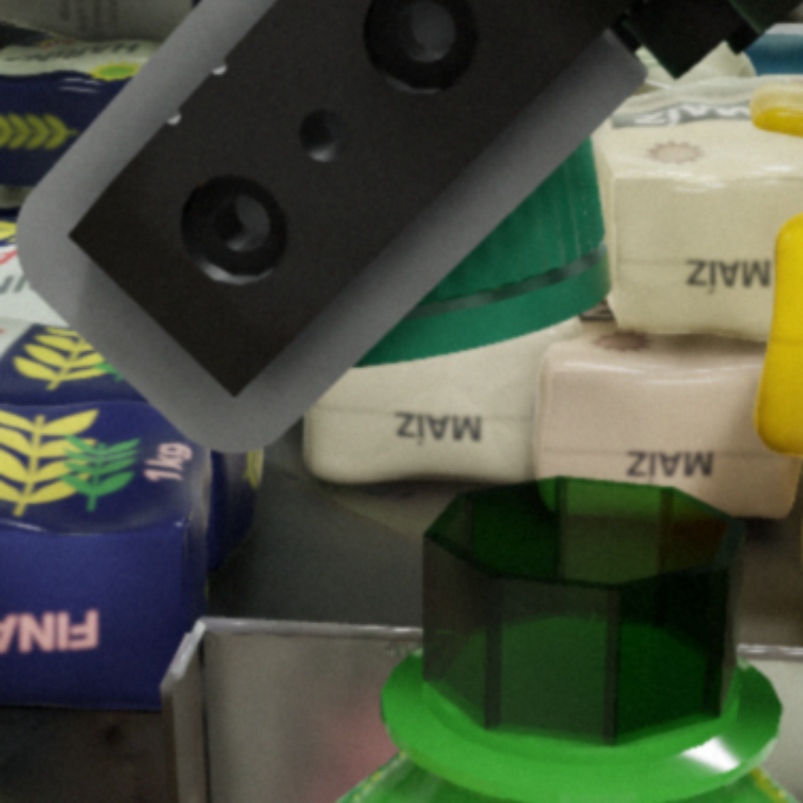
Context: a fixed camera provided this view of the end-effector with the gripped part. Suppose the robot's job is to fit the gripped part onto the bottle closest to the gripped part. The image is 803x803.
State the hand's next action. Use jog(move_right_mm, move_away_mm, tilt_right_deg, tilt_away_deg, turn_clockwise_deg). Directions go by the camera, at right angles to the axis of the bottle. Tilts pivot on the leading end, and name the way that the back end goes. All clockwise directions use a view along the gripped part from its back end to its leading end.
jog(14.3, -0.1, 9, -1, 0)
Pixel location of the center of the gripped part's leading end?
[406, 313]
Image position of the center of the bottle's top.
[586, 528]
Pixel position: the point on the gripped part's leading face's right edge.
[611, 284]
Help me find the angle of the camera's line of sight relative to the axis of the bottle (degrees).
69.4
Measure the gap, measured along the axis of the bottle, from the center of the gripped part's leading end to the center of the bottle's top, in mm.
17
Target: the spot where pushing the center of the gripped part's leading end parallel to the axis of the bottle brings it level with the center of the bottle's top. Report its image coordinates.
[407, 525]
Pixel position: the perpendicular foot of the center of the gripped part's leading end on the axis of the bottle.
[594, 316]
